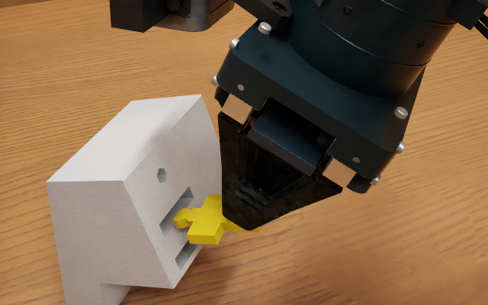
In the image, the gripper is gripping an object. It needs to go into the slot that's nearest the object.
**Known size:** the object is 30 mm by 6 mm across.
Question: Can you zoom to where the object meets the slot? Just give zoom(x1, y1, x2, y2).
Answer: zoom(140, 160, 270, 290)
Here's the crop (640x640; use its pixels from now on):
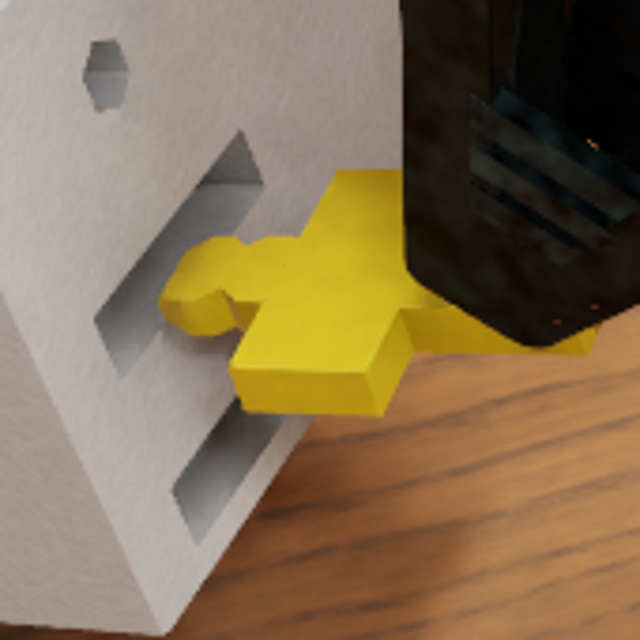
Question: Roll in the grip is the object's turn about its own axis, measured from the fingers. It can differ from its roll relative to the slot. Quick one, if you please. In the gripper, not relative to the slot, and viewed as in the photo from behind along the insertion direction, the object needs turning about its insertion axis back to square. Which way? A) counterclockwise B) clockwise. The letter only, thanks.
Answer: B
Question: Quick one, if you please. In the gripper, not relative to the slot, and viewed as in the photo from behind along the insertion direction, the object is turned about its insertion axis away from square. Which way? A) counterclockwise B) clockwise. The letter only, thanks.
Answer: A
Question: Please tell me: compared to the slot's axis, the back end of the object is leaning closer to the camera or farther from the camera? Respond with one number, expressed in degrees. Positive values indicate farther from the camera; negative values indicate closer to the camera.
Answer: 6.2
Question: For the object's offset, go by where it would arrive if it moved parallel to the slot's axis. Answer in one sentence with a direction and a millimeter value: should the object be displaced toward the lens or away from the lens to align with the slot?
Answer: It should be displaced 5.7 mm away from the lens.
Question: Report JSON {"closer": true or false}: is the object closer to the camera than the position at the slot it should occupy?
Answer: {"closer": true}
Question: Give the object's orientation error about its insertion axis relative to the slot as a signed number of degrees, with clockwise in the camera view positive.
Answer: -2.5°
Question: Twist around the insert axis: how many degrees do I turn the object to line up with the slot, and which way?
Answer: 2.5°, clockwise
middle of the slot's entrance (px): (183, 250)
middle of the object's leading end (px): (174, 285)
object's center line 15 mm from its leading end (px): (307, 287)
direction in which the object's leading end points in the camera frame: [-0.92, 0.02, 0.40]
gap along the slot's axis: 3.1 mm
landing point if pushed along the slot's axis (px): (149, 284)
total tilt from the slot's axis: 6.2°
